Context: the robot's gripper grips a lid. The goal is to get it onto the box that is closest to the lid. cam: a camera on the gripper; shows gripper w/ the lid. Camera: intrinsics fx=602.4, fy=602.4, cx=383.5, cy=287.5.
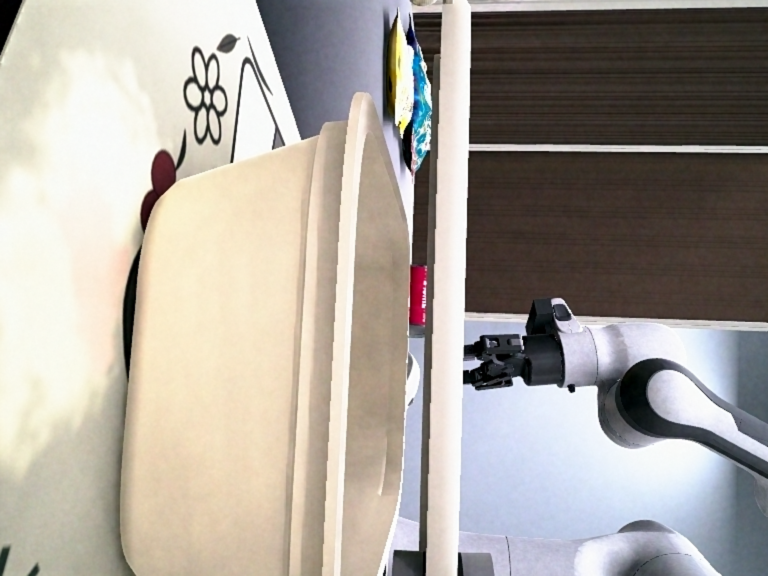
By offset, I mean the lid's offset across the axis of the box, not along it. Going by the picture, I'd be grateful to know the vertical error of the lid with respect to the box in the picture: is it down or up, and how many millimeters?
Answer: Up, 19 mm
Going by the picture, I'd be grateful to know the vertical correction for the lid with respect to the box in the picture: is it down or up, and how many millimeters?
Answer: Down, 19 mm
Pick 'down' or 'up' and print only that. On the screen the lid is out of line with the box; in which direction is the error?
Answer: up
